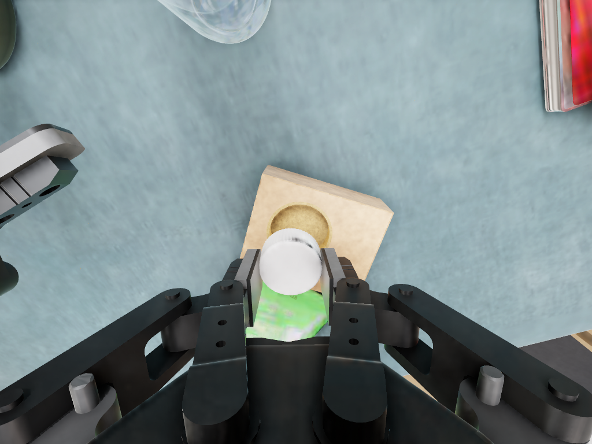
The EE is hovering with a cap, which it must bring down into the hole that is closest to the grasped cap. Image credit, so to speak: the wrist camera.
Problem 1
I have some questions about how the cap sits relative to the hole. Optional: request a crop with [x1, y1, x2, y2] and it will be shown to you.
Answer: [230, 160, 350, 280]
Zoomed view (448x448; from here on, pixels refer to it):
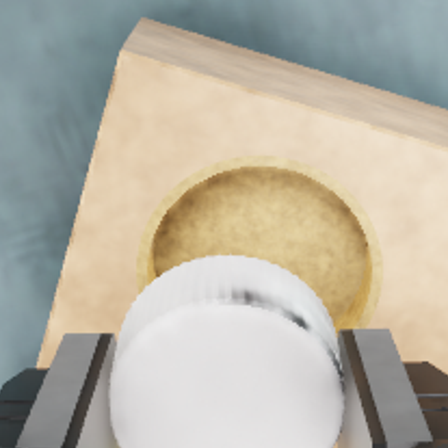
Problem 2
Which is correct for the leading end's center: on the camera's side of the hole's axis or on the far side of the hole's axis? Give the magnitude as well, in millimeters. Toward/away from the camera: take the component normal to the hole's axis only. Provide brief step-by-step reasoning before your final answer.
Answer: Leading end at [228, 351], hole at [259, 274]
Gap along the axis ≈ 26.7 mm
Pushed straight in, it lands at [232, 282]
Its miss has a component of 9.1 px away from the camera
Scale that way ≈ 5.56 px/mm
Offset = 9.1 / 5.56 = 1.6 mm
Final answer: far side, 1.6 mm
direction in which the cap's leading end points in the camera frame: [-0.01, -0.39, 0.92]
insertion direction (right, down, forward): [0.01, -0.33, 0.94]
